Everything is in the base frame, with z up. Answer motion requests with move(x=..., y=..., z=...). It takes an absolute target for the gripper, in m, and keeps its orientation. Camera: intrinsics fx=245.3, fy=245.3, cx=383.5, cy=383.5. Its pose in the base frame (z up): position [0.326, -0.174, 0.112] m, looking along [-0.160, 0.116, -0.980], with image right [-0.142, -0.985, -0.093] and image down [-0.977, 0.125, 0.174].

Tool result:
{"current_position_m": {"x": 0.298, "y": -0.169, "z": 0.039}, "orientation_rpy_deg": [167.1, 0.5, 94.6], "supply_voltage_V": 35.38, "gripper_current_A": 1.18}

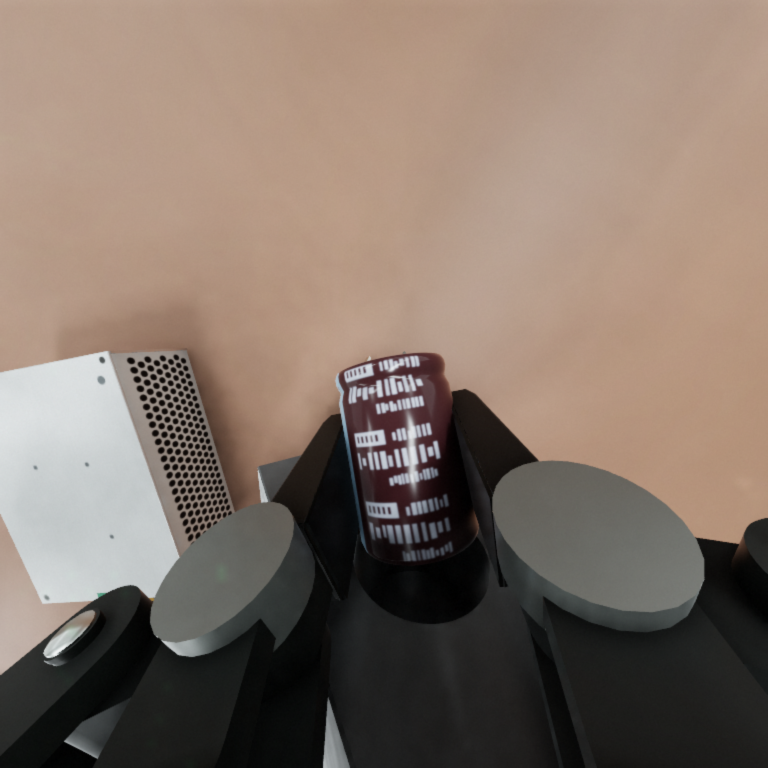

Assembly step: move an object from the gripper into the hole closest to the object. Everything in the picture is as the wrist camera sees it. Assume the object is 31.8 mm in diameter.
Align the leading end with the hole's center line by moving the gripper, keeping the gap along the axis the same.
move(x=0.298, y=-0.169, z=0.039)
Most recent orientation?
[167.1, 0.5, 94.6]
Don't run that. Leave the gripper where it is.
move(x=0.298, y=-0.169, z=0.039)
